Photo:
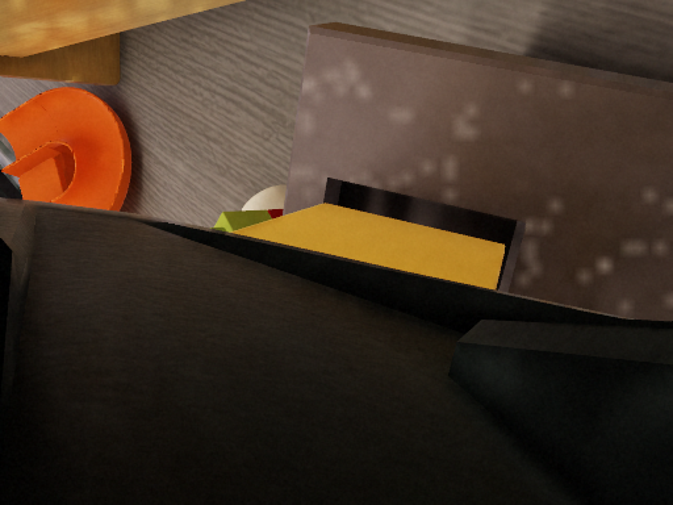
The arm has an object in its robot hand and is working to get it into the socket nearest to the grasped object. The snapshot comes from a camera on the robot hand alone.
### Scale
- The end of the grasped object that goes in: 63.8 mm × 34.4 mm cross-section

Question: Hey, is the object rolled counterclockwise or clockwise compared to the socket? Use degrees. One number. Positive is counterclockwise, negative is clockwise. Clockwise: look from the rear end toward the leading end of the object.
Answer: +1
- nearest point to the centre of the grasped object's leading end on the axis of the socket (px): [384, 379]
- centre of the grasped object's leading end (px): [380, 382]
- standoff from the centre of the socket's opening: 10.7 mm
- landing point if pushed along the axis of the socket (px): [388, 356]
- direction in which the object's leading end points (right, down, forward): [0.27, -0.15, 0.95]
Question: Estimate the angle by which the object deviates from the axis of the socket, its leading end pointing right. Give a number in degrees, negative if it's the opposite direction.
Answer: +6
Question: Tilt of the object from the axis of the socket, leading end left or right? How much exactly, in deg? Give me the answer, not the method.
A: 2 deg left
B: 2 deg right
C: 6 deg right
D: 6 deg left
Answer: C
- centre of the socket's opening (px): [392, 354]
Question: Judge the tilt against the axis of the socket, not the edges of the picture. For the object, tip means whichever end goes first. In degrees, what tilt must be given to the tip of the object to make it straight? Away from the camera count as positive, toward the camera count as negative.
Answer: -9°
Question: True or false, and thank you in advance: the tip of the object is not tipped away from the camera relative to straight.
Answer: False
